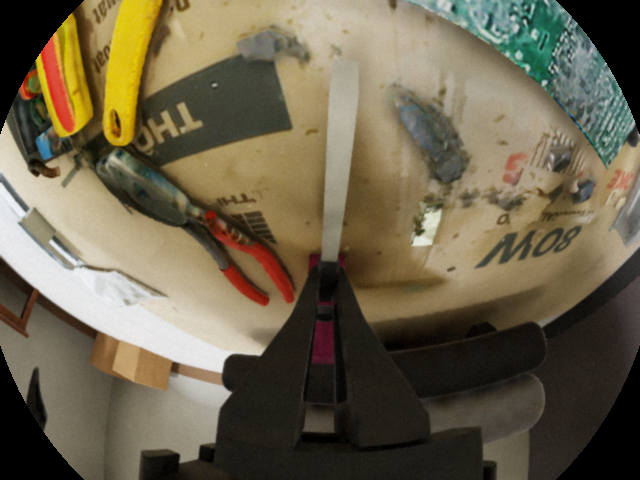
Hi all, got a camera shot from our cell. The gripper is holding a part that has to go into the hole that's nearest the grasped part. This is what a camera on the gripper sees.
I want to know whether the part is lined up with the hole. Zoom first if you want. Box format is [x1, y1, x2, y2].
[280, 250, 380, 350]
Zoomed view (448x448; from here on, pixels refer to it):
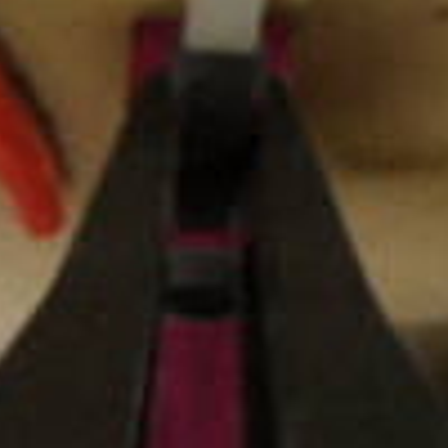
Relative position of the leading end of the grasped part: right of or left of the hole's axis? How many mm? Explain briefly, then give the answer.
Leading end at (203, 214), hole at (196, 284)
Gap along the axis ≈ 19.0 mm
Pushed straight in, it lands at (199, 270)
Its miss has a component of 1.9 px right
Scale that way ≈ 7.18 px/mm
Offset = 1.9 / 7.18 = 0.3 mm
Answer: 0.3 mm right
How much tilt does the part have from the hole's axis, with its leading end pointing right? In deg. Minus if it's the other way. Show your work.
Leading end at (203, 214)
30 mm back along its center line: (216, 89)
If it were straight, that would be at (212, 88)
The difference has a component of 4.0 px right
At about 10.07 px/mm, that's 4.0 / 10.07 = 0.4 mm
Its back end leans asin(0.4 / 30) = 1° that way, so its leading end points left
Answer: -1
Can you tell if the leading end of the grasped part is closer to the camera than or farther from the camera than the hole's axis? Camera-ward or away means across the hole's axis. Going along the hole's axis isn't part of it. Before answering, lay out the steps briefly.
Leading end at (203, 214), hole at (196, 284)
Gap along the axis ≈ 19.0 mm
Pushed straight in, it lands at (199, 270)
Its miss has a component of 14.1 px farther from the camera
Scale that way ≈ 6.59 px/mm
Offset = 14.1 / 6.59 = 2.1 mm
Answer: Farther
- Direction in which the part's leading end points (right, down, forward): [-0.02, 0.63, 0.78]
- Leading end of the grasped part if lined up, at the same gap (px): (200, 229)
